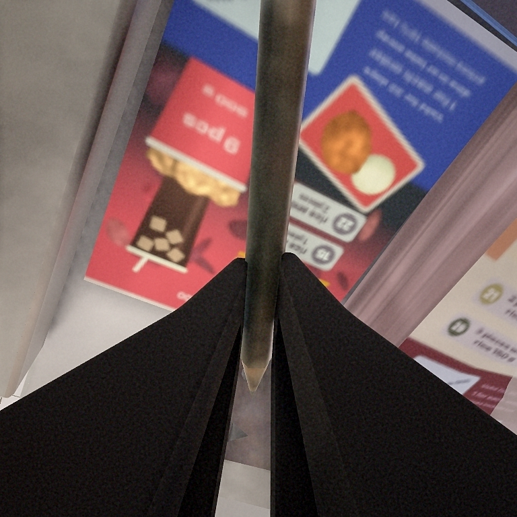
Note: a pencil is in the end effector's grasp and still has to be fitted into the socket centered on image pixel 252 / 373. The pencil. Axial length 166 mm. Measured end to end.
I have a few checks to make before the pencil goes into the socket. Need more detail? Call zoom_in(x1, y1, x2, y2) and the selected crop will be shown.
zoom_in(190, 330, 330, 470)
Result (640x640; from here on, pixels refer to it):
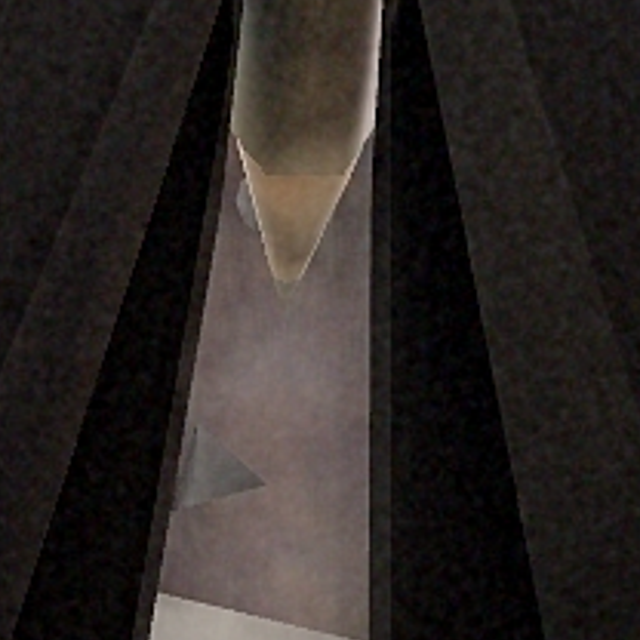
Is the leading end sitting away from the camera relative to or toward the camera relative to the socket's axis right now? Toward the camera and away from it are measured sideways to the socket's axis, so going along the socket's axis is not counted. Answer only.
toward
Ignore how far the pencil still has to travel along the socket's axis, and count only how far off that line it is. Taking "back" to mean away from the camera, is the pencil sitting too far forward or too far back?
too far forward
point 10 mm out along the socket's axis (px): (295, 93)
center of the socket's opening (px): (286, 200)
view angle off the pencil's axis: 38 degrees
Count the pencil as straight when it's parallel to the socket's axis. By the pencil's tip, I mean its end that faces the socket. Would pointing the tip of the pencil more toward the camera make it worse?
Yes
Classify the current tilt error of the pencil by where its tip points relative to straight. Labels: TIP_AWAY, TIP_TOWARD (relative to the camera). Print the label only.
TIP_TOWARD
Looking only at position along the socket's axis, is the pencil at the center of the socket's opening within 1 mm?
yes
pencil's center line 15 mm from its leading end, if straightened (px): (297, 145)
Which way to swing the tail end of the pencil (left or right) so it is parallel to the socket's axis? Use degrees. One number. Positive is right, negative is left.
0
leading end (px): (283, 312)
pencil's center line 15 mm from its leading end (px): (299, 137)
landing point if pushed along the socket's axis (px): (283, 316)
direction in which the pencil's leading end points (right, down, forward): [-0.07, 0.84, 0.53]
